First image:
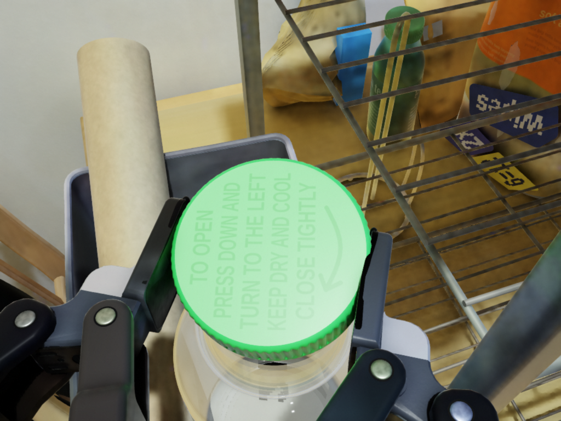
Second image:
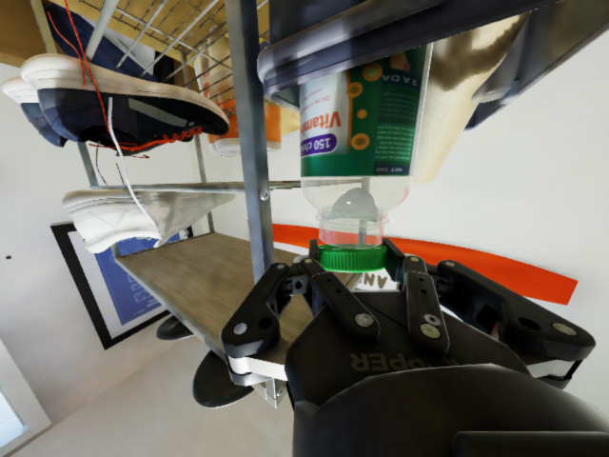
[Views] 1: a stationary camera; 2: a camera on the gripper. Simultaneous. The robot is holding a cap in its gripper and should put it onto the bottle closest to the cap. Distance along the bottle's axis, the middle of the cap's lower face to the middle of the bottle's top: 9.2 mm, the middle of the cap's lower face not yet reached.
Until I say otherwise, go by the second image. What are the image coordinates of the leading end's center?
(348, 246)

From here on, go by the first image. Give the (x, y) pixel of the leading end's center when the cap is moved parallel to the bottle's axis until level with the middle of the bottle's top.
(275, 277)

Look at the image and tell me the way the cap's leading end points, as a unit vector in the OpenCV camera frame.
[0.09, 0.36, 0.93]

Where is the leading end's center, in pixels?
(275, 262)

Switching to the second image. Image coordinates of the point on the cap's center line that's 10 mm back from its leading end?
(349, 257)

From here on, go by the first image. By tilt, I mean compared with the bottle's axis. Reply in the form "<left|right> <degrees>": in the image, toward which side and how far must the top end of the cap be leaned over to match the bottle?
right 5

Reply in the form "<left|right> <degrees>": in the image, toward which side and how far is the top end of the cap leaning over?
left 5

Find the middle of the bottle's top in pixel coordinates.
(275, 293)

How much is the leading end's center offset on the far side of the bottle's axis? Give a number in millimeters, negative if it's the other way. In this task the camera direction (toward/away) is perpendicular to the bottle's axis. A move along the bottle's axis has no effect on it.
5.8

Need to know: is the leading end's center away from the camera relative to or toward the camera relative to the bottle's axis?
Away

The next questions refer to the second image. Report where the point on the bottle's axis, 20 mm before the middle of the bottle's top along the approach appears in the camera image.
(348, 260)

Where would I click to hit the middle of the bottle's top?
(349, 238)

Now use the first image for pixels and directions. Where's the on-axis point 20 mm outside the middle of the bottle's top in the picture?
(273, 260)

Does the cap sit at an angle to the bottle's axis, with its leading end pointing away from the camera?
Yes

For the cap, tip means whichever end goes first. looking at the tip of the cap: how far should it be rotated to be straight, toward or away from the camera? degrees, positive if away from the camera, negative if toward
-16°

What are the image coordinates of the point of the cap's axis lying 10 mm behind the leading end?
(271, 254)

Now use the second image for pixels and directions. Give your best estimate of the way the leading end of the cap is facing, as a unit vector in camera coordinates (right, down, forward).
[-0.02, -1.00, 0.02]

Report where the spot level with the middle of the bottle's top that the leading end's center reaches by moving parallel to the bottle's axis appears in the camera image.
(349, 235)
